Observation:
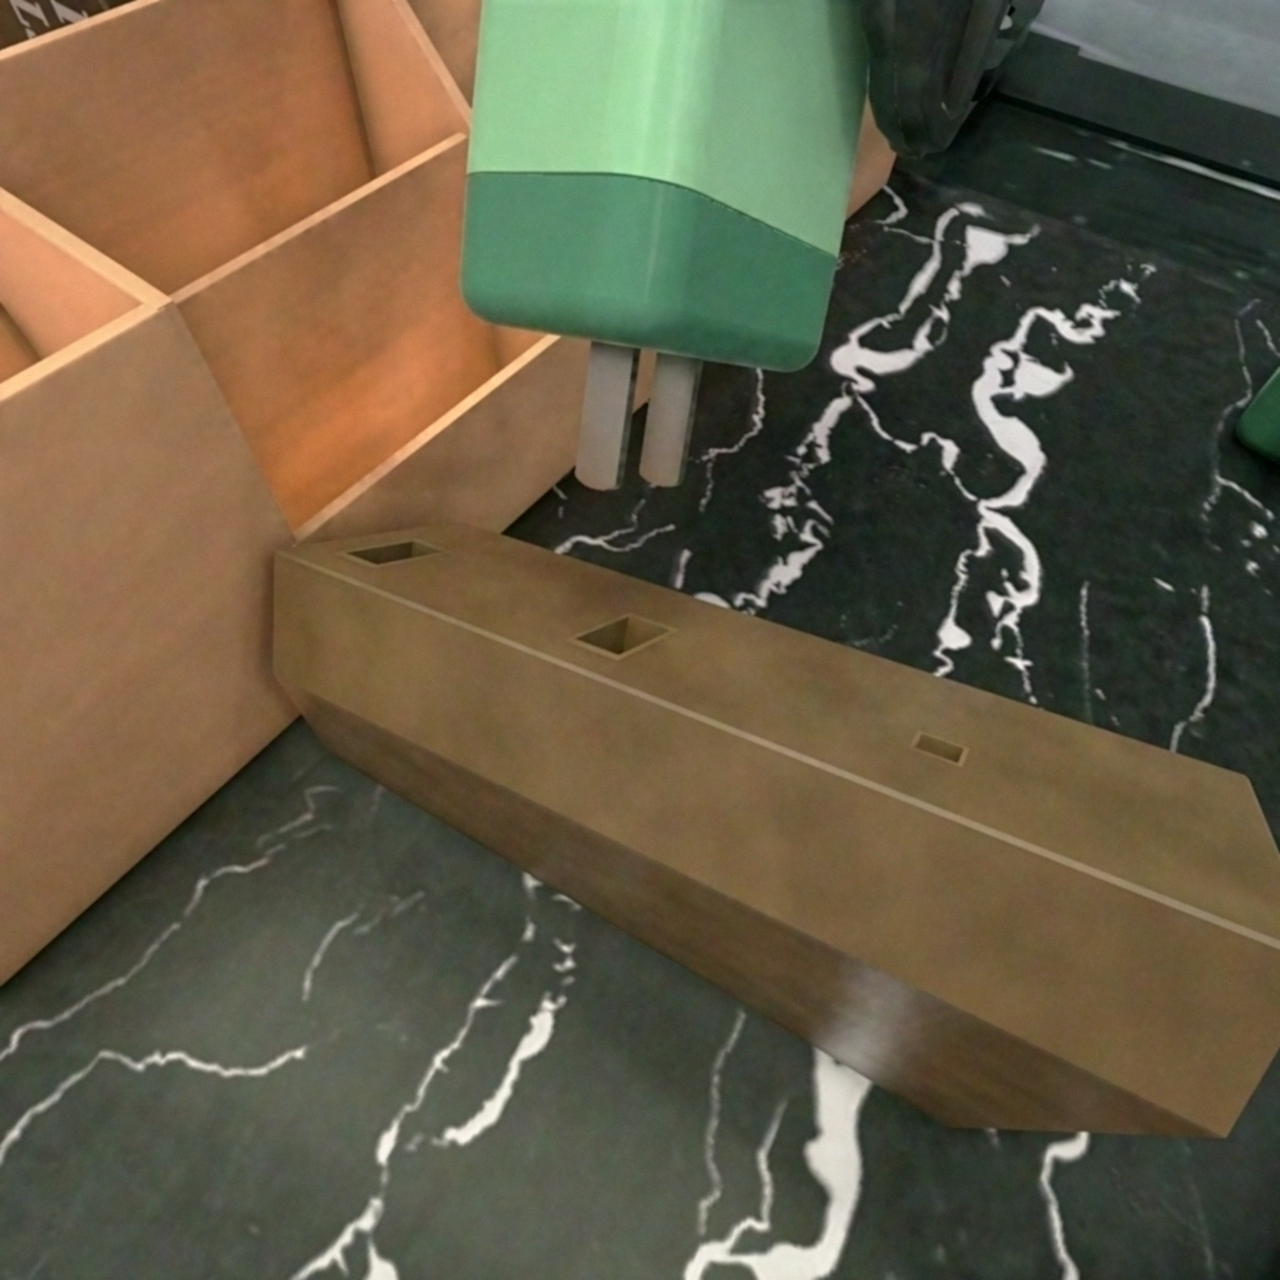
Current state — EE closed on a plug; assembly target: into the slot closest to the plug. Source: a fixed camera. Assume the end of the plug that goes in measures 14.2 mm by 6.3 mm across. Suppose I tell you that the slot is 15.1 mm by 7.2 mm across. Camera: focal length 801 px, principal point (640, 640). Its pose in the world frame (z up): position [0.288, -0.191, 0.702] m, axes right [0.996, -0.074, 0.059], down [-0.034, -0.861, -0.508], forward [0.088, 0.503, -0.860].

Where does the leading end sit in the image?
(630, 486)
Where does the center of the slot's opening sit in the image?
(624, 634)
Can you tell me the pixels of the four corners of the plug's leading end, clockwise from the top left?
(572, 483), (643, 480), (682, 490), (614, 494)
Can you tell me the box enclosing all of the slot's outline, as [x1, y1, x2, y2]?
[574, 616, 670, 655]
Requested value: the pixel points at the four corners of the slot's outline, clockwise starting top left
(574, 638), (629, 616), (670, 630), (618, 655)
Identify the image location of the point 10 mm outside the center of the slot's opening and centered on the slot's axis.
(636, 567)
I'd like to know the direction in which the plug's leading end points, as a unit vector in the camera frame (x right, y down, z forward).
[-0.15, 0.93, 0.33]
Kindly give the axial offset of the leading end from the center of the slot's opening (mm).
22.2 mm
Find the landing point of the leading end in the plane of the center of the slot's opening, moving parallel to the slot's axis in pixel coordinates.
(602, 652)
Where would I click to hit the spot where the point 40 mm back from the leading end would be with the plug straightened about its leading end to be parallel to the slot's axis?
(691, 113)
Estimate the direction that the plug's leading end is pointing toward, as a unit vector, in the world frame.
[-0.15, -0.63, -0.77]
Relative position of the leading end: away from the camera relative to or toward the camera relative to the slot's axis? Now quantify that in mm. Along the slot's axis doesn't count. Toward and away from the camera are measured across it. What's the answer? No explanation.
Toward, 8.3 mm
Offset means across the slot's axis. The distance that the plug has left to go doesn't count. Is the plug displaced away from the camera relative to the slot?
No
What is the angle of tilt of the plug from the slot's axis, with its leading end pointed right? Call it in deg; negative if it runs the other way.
1
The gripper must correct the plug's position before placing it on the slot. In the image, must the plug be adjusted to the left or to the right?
To the right
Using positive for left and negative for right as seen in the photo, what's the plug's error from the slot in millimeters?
+2.5 mm
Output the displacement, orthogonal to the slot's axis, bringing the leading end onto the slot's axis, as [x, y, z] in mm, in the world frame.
[3.5, 5.9, -5.4]
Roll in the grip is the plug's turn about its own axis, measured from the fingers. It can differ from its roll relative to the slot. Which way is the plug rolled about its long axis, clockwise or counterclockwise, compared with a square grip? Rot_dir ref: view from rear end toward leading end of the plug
Clockwise
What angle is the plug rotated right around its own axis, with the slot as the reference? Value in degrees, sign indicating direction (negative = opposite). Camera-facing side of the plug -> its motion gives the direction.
-8
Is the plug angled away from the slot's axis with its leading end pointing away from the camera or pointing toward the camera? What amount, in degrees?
Toward, 1 deg
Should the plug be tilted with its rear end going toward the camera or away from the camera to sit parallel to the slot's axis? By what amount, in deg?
Toward, 1 deg
